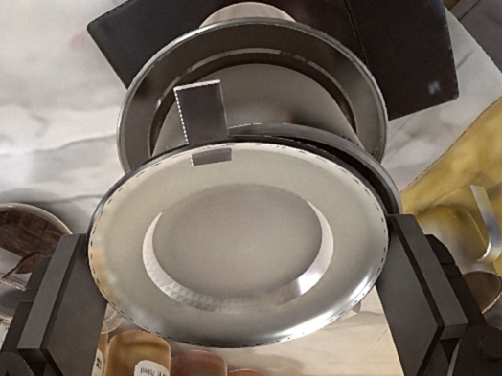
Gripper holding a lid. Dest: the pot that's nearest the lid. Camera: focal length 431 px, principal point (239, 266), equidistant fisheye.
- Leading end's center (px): (237, 241)
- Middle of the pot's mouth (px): (265, 252)
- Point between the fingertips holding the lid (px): (238, 248)
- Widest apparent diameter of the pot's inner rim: 266 px
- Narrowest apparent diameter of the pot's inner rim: 188 px
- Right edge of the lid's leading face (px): (324, 234)
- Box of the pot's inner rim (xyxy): [131, 137, 395, 326]
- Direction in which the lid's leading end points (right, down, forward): [-0.04, -0.76, 0.65]
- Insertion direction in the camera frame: [-0.04, -0.75, 0.66]
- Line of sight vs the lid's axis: 46°
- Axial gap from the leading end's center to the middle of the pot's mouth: 1.0 mm
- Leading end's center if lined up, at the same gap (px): (266, 255)
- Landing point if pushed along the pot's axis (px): (237, 238)

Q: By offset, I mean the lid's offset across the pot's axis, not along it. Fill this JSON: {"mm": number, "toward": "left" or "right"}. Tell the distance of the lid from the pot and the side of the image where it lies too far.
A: {"mm": 7.0, "toward": "left"}

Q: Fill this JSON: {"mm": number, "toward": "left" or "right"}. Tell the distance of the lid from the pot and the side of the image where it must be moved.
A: {"mm": 7.0, "toward": "right"}

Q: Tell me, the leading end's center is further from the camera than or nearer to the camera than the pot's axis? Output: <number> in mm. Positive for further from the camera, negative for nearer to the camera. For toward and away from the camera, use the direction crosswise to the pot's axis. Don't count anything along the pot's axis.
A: -5.9
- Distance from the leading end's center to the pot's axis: 9.2 mm
